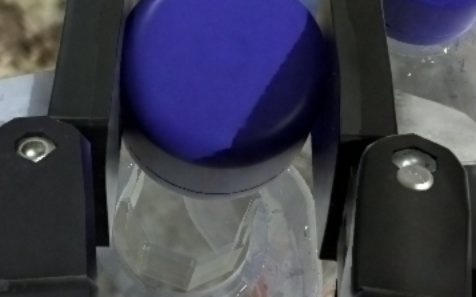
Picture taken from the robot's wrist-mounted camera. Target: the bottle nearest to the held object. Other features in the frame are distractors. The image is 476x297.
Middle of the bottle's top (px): (191, 198)
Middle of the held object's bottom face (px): (213, 106)
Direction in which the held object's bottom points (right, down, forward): [-0.08, 0.37, 0.93]
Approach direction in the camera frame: [-0.11, 0.41, 0.90]
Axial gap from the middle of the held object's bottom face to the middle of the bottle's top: 28.2 mm
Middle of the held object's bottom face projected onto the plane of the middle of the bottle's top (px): (196, 167)

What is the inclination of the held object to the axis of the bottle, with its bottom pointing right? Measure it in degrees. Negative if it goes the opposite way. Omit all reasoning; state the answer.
+1

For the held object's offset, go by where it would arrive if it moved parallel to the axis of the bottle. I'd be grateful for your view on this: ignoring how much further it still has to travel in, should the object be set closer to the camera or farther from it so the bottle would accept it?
closer

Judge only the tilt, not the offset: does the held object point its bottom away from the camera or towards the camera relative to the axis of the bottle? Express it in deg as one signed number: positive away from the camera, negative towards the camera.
+3
